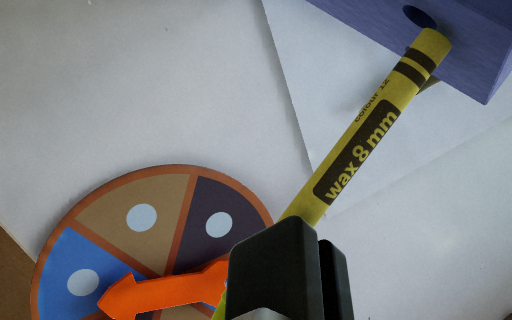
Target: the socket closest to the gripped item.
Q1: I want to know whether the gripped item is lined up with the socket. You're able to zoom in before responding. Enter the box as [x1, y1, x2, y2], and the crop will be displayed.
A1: [342, 0, 512, 170]
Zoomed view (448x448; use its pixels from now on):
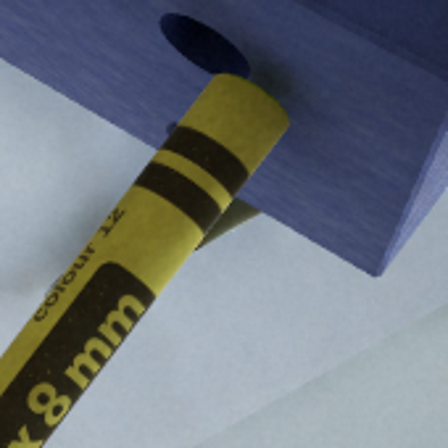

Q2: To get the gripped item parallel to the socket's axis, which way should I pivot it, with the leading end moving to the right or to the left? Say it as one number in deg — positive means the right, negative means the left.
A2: -1.0

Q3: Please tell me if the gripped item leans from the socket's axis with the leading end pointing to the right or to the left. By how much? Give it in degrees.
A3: 1.0 degrees right

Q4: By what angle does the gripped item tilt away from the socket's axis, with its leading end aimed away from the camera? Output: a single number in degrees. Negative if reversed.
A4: -2.1

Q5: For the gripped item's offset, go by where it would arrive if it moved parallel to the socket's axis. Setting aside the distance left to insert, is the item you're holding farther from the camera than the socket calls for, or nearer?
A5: Nearer

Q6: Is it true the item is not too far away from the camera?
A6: Yes
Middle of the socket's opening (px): (204, 47)
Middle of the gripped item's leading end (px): (253, 98)
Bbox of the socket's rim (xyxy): [159, 13, 250, 81]
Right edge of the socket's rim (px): (249, 77)
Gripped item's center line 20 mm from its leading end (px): (117, 275)
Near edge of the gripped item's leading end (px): (263, 87)
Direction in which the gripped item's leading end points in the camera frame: [0.60, -0.80, -0.07]
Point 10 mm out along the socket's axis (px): (140, 135)
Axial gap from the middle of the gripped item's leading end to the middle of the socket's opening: 2.2 mm
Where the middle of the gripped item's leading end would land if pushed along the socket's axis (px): (267, 78)
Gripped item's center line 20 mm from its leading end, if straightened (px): (121, 276)
